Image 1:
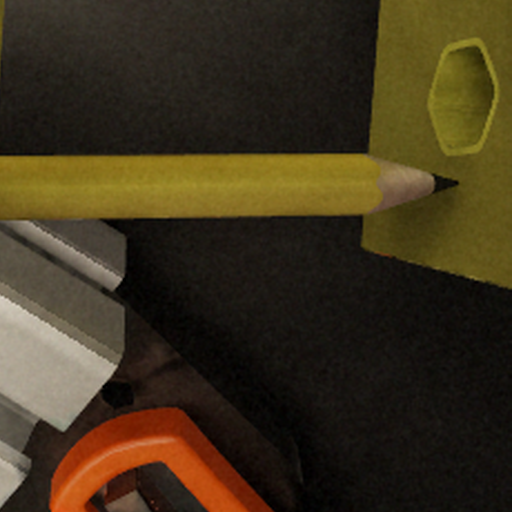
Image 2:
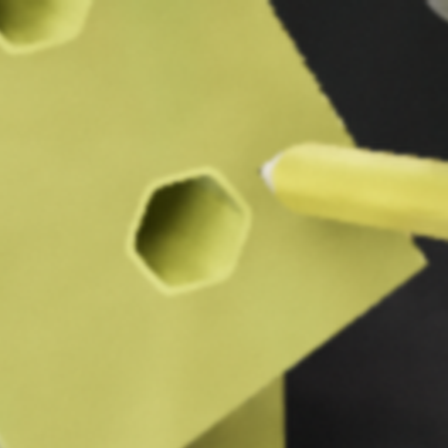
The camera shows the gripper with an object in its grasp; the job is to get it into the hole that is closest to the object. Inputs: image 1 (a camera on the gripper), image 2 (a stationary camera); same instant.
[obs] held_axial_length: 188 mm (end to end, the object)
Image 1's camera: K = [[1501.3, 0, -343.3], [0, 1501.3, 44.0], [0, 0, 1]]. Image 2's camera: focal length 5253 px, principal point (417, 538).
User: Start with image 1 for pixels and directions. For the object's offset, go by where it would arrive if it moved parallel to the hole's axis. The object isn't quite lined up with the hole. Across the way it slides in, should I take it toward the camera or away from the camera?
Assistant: away
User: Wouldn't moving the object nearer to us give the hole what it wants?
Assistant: No
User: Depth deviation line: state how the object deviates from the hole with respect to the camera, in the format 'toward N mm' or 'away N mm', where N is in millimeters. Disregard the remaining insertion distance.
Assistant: toward 1 mm
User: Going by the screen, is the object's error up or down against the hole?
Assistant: The error is down on the screen.
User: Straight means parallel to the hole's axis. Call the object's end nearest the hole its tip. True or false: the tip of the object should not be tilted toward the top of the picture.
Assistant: True
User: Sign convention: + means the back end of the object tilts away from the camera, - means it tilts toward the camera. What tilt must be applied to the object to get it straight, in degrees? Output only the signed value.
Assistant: +10
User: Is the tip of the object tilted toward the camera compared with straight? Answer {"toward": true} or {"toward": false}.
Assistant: {"toward": false}
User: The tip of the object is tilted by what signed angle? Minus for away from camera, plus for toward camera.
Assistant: -10°
